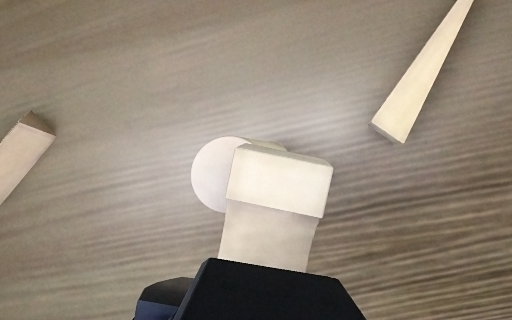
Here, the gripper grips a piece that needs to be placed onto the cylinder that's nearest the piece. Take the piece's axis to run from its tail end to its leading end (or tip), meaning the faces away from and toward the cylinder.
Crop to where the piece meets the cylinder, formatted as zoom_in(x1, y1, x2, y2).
zoom_in(130, 20, 420, 310)
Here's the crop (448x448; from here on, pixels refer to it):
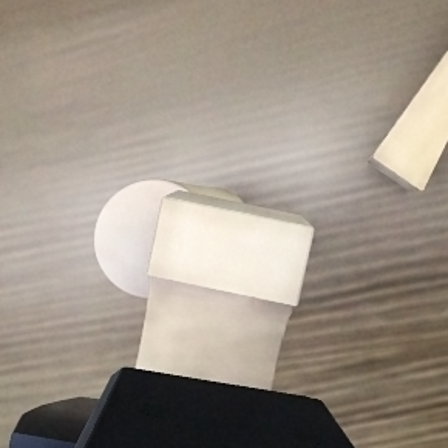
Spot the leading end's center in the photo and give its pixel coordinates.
x=211, y=333
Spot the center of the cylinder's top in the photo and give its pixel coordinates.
x=151, y=239
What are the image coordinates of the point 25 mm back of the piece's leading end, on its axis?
x=206, y=365
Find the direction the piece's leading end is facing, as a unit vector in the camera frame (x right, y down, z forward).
[0.07, -0.07, 1.00]
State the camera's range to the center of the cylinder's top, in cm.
16.1 cm
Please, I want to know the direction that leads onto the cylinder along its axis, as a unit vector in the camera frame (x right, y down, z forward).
[0.19, -0.03, 0.98]
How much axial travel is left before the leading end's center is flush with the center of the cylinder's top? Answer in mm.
Hard to tell from nearly end-on: probably 0 to 17 mm. A side view would help.
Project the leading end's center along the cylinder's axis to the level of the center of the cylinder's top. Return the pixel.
x=215, y=328
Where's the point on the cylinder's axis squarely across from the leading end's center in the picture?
x=145, y=240
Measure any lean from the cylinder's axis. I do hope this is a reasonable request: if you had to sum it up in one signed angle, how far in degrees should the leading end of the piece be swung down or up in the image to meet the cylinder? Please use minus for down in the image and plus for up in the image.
-3°
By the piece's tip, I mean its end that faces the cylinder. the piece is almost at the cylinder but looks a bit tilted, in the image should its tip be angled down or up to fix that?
its tip should be angled down.
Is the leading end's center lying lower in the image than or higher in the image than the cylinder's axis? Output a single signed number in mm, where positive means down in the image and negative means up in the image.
21.2
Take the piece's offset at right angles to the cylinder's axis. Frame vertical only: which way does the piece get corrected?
Toward the top
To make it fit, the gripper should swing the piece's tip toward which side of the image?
Right
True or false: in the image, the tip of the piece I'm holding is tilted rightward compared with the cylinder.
False
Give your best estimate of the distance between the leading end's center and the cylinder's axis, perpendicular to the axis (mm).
26.4 mm
